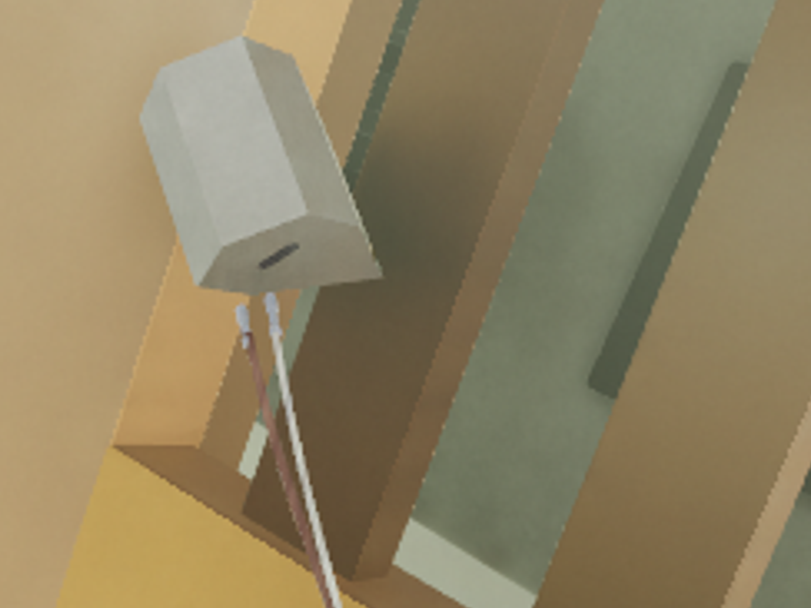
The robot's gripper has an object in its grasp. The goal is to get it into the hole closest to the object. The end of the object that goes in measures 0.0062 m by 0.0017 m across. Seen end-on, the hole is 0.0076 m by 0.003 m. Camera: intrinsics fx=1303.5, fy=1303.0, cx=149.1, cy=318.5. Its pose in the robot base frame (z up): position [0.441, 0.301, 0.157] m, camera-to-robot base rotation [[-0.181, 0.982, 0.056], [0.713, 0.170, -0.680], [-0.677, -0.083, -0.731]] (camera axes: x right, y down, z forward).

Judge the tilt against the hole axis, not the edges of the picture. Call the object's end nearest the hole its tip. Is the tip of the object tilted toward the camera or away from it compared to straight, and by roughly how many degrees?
Away from the camera, 19°
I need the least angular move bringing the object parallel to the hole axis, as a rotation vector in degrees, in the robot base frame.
[-11, 15, -6]
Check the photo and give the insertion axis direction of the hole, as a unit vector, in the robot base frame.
[-0.80, -0.60, 0.00]
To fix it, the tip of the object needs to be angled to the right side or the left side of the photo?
It needs to be angled to the left side.
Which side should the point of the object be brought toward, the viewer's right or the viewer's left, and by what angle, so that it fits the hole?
The viewer's left, 4°
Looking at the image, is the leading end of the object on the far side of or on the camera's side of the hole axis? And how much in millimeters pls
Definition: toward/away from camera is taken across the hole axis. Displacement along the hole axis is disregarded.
3.3 mm to the far side
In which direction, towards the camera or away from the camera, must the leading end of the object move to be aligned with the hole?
Towards
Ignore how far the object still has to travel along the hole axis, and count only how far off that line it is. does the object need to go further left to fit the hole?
no
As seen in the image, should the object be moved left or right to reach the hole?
Right
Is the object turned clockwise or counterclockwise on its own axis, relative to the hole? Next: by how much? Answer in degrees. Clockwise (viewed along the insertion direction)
Unclear from this view: somewhere between 23° clockwise and 13° counterclockwise. I'd look again from closer, or from another side.
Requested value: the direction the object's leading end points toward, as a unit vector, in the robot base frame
[-0.69, -0.65, -0.31]
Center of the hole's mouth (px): [277, 256]
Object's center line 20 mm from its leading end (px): [281, 412]
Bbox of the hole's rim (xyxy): [254, 243, 300, 269]
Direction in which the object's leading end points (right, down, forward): [-0.13, -0.76, 0.63]
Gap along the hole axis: 3.7 mm
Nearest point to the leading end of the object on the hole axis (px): [285, 280]
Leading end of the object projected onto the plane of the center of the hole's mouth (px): [246, 276]
